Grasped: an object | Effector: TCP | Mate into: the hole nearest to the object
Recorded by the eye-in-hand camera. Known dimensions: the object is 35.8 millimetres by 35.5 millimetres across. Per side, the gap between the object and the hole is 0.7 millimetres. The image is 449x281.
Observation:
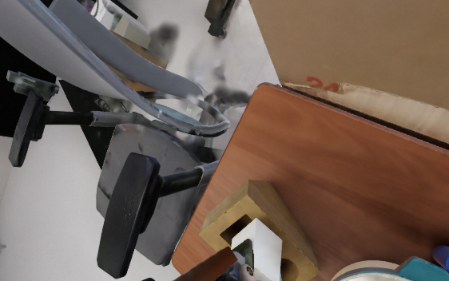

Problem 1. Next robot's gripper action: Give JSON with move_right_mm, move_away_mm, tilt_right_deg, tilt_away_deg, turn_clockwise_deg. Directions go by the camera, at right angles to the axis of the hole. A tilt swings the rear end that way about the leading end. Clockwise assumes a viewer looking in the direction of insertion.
{"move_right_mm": -12.4, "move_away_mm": 1.3, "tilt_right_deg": 3, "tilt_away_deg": -3, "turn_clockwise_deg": 5}
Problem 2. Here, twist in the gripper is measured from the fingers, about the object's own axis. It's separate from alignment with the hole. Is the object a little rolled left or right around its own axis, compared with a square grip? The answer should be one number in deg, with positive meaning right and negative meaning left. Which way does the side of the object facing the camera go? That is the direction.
-5.4
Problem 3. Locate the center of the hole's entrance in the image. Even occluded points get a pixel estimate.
[244, 236]
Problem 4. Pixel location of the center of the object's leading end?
[256, 239]
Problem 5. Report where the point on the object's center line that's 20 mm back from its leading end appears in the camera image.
[255, 252]
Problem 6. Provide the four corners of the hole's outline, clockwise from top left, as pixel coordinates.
[219, 234], [246, 213], [270, 238], [243, 258]
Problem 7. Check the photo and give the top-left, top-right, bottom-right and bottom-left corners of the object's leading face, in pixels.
[231, 238], [256, 216], [282, 239], [257, 259]
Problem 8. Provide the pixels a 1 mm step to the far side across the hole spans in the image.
0.9
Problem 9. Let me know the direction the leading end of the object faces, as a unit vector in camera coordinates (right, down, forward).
[0.13, -0.34, 0.93]
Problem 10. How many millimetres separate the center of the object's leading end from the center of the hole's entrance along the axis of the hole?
5.6 mm
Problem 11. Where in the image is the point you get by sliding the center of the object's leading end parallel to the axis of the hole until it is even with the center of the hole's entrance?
[256, 235]
